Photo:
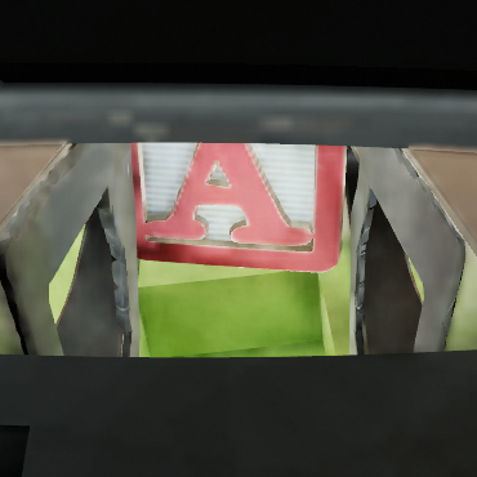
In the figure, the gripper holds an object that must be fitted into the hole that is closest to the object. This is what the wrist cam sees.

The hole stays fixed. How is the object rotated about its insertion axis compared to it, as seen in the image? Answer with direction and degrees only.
clockwise 10 degrees

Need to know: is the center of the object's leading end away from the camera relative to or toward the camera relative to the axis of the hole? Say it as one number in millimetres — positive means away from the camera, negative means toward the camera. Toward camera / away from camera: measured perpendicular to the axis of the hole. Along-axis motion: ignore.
1

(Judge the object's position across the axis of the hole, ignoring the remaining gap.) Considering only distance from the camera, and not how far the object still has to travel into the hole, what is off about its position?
It is too far from the camera

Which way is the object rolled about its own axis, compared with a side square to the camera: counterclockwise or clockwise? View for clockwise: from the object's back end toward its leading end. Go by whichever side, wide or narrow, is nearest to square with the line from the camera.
clockwise

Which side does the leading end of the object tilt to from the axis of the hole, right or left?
left

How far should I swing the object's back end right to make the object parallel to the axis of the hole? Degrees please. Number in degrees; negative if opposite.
-5

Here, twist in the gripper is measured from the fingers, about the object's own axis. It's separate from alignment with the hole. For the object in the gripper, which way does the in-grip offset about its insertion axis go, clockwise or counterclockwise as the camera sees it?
clockwise

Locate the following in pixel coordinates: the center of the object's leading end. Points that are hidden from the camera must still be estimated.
x=245, y=210

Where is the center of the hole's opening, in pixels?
x=228, y=339

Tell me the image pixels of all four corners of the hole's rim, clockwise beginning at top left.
x=134, y=287, x=317, y=267, x=345, y=401, x=119, y=425

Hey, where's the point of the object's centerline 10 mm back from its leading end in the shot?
x=244, y=151

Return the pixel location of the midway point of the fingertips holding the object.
x=240, y=100

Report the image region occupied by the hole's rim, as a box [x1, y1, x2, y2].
[119, 267, 345, 425]

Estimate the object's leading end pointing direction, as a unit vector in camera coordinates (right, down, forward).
[-0.01, 0.87, 0.49]

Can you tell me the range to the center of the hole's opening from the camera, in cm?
13.4 cm

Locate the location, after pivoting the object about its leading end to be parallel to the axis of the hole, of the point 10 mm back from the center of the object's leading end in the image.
x=237, y=151

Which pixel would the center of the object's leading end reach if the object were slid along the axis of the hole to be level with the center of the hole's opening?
x=260, y=329

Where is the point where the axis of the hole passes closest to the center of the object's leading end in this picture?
x=208, y=220

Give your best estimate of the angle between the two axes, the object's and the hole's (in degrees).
5°
